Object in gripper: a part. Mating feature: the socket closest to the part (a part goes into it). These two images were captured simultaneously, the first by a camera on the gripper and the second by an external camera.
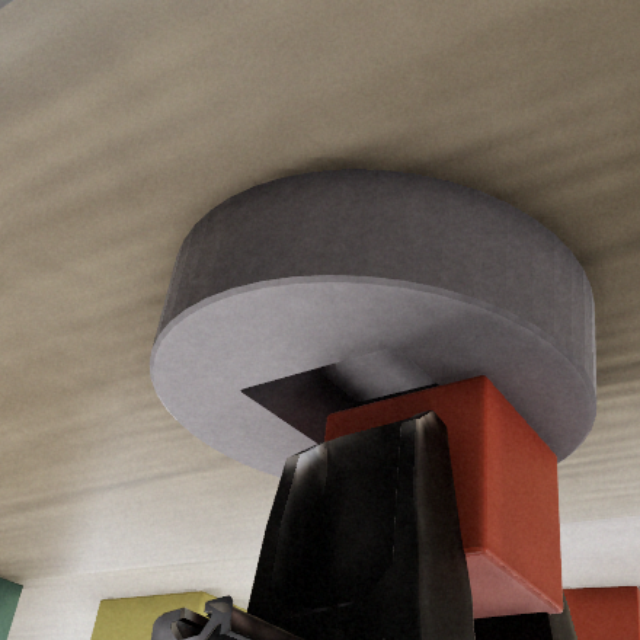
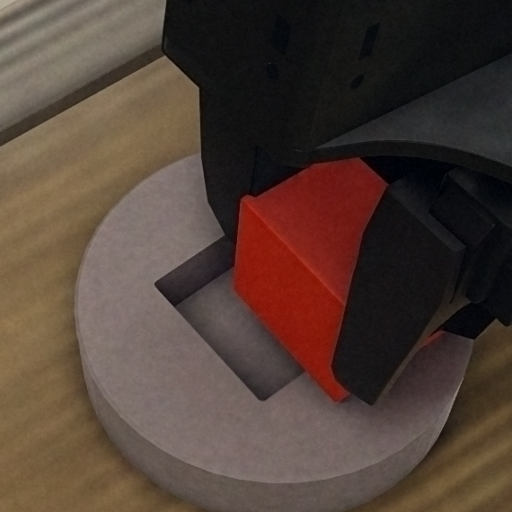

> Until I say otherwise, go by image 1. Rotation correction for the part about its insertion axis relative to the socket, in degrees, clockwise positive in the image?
-2
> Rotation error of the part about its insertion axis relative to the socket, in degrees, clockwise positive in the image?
+2
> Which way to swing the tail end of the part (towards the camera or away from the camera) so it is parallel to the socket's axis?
Away
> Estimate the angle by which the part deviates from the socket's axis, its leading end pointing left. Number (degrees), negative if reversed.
2
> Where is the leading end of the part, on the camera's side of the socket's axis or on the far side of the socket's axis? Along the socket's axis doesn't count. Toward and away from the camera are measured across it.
Far side
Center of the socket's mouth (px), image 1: (369, 414)
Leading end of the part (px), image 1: (444, 434)
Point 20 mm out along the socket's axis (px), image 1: (356, 527)
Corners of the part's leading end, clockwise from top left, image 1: (325, 412), (485, 371), (558, 454), (413, 482)
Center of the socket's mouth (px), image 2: (270, 295)
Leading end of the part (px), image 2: (343, 305)
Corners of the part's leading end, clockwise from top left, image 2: (230, 289), (351, 216), (460, 323), (335, 405)
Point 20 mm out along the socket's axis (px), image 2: (275, 235)
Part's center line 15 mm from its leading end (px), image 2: (354, 259)
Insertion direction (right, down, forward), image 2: [0.10, 0.55, 0.83]
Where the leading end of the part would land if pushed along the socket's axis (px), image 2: (343, 307)
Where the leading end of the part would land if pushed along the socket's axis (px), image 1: (445, 430)
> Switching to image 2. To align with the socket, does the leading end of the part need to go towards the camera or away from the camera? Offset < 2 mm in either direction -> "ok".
ok
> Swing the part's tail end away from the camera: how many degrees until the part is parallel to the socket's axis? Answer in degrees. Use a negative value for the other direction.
-2
